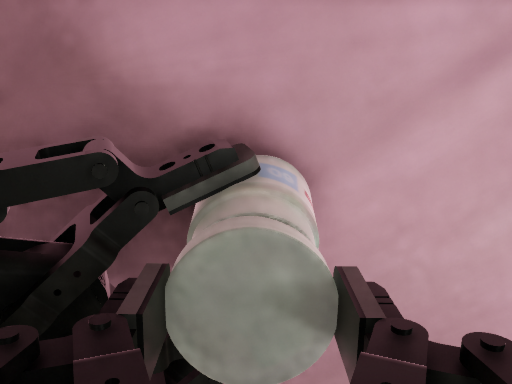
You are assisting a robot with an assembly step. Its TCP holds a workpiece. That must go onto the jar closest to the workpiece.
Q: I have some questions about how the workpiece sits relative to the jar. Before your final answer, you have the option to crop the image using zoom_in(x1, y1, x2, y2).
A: zoom_in(110, 154, 340, 384)
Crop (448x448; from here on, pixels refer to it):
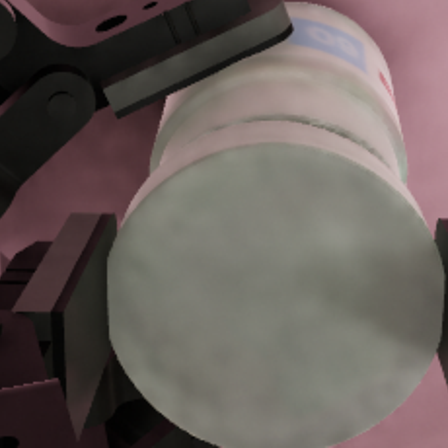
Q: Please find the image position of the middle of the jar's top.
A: (275, 224)
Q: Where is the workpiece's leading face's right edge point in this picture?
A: (432, 275)
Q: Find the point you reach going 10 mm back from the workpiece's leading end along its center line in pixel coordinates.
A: (272, 298)
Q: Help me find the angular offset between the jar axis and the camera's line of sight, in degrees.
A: 36.6
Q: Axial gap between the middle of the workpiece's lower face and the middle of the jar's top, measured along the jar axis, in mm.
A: 8.3 mm
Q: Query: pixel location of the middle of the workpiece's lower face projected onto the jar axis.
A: (274, 253)
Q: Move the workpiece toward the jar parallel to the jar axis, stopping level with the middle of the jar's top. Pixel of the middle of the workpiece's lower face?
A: (274, 240)
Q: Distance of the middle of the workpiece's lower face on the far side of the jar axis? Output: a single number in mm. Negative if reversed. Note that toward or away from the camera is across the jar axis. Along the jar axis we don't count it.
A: +3.6
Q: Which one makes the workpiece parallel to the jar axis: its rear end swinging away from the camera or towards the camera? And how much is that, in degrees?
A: 13.4° away
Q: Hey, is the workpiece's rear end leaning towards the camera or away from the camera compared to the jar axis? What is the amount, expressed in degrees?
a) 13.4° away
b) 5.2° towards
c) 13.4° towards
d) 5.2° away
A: c
